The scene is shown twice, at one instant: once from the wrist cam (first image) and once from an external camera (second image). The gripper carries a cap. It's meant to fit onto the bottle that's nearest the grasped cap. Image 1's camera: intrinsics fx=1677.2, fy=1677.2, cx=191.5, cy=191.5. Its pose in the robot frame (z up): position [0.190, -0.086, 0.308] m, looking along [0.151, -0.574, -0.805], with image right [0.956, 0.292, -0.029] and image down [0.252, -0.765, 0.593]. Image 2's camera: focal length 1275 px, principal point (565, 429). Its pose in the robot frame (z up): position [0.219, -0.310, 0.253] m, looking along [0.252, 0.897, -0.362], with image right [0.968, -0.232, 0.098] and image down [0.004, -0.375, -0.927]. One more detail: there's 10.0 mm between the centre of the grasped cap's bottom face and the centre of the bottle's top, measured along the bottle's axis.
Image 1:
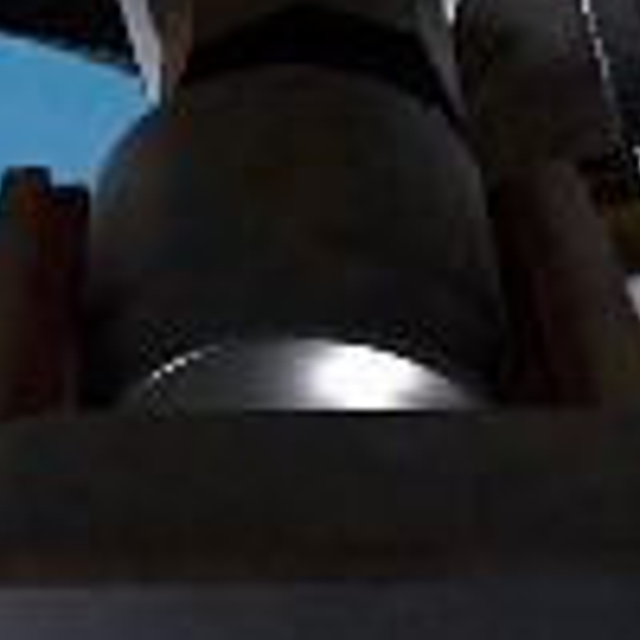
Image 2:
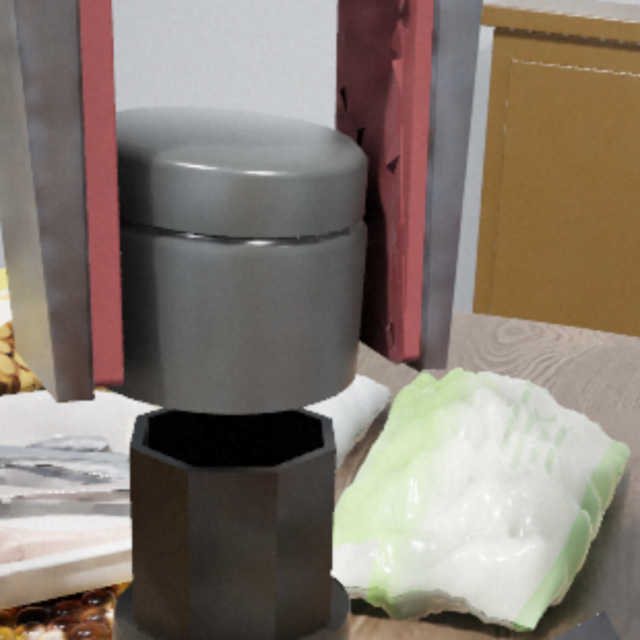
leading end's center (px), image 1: (285, 227)
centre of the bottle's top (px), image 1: (309, 134)
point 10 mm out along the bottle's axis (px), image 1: (313, 207)
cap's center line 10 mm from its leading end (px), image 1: (289, 314)
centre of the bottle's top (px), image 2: (235, 431)
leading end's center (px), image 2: (223, 361)
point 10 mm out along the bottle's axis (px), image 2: (235, 354)
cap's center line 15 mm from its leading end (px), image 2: (227, 238)
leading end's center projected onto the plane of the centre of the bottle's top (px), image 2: (223, 439)
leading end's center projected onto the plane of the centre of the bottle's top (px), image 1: (283, 154)
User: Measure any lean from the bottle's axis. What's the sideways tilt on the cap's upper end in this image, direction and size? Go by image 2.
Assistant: Right, 2°
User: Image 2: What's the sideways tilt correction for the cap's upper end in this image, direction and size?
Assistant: Left, 2°
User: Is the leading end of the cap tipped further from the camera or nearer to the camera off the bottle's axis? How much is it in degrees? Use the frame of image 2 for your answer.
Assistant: 2° further
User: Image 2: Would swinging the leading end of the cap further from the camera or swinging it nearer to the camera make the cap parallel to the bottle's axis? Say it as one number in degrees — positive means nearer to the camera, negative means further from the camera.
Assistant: 2
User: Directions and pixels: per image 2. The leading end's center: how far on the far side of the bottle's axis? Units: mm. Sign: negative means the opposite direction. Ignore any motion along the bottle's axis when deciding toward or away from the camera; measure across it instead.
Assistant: -2.6
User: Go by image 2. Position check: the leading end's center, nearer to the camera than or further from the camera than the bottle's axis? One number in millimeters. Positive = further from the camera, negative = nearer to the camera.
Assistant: -2.6
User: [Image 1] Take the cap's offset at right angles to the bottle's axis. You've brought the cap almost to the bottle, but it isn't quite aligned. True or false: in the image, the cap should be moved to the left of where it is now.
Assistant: False
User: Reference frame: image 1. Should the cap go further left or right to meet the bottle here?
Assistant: right
